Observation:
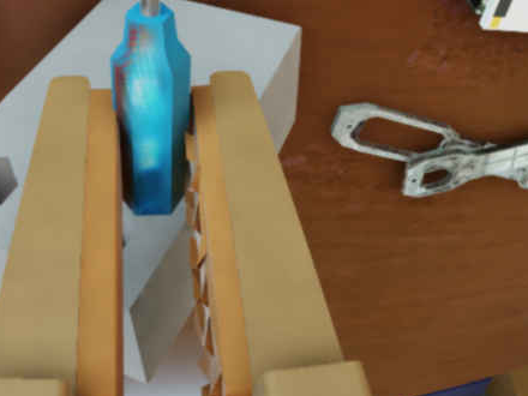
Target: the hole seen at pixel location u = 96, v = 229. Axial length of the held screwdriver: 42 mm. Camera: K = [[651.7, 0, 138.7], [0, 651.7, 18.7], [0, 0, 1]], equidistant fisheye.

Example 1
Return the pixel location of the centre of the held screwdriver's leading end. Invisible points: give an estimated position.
[152, 198]
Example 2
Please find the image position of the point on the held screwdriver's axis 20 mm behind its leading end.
[150, 55]
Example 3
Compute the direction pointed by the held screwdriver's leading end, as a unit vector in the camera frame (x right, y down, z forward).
[0.02, 0.85, 0.52]
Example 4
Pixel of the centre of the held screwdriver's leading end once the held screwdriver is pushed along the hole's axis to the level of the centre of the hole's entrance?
[163, 280]
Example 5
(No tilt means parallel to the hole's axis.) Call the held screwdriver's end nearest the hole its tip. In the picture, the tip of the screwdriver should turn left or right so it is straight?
right
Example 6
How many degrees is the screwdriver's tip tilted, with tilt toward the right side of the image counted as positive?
-5°
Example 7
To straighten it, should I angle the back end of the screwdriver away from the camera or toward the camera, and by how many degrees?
Toward the camera, 3 degrees
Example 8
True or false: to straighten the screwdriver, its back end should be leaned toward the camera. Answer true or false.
true
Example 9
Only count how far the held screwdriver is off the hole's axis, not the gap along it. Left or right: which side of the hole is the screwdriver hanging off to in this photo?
right
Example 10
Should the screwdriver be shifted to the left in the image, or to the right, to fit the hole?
It should be shifted to the left.
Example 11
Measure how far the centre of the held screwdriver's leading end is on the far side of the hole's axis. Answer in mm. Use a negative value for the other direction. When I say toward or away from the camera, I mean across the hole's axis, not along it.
-11
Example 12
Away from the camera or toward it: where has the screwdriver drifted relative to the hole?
Toward it
